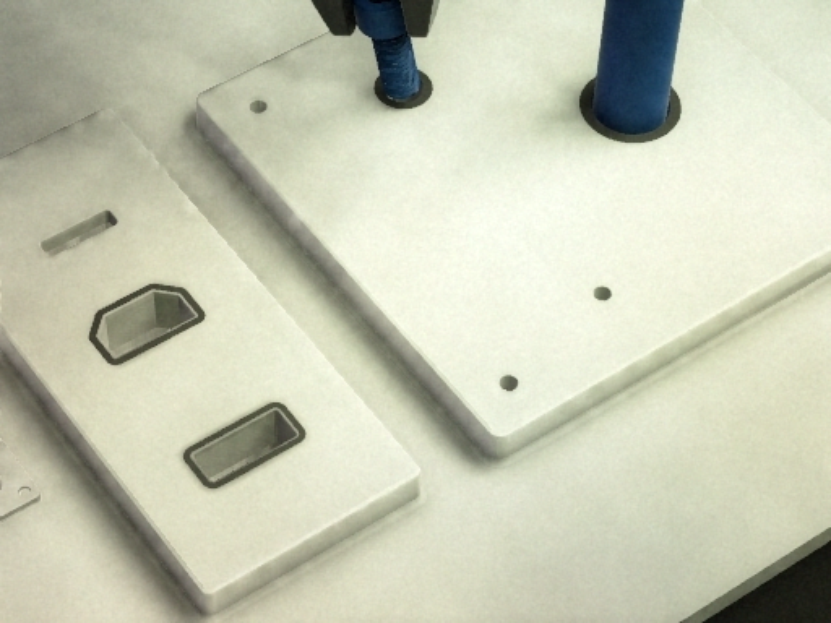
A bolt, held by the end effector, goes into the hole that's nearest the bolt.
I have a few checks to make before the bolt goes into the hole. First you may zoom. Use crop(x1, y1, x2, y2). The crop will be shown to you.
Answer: crop(330, 0, 500, 170)
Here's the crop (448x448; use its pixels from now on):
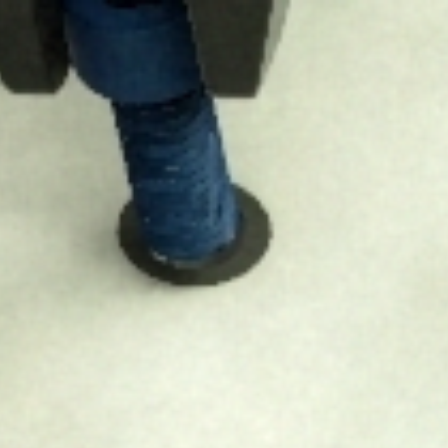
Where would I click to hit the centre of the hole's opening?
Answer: (194, 230)
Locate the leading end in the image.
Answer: (190, 230)
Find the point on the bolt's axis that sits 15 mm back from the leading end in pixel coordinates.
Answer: (161, 98)
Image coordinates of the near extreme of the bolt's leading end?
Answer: (189, 265)
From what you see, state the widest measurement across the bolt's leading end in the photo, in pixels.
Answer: 99
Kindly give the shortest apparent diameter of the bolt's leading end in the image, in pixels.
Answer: 69
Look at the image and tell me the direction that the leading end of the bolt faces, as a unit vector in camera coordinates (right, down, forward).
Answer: [0.15, 0.64, 0.76]
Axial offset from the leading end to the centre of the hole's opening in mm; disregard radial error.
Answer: 1.8 mm
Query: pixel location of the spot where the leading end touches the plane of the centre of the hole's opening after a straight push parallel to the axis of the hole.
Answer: (190, 245)
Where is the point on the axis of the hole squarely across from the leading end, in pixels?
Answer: (194, 214)
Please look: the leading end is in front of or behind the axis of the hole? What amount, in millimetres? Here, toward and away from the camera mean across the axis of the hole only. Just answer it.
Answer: 1.8 mm in front
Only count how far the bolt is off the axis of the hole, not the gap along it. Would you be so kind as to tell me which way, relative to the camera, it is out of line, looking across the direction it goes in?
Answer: Toward the camera
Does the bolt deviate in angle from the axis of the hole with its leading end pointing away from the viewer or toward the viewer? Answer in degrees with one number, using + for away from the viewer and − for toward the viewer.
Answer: -1
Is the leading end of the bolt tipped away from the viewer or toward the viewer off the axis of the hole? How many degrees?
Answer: 1 degree toward
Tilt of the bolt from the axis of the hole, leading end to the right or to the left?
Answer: Right
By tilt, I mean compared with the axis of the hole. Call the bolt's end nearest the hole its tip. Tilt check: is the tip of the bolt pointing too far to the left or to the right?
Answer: right
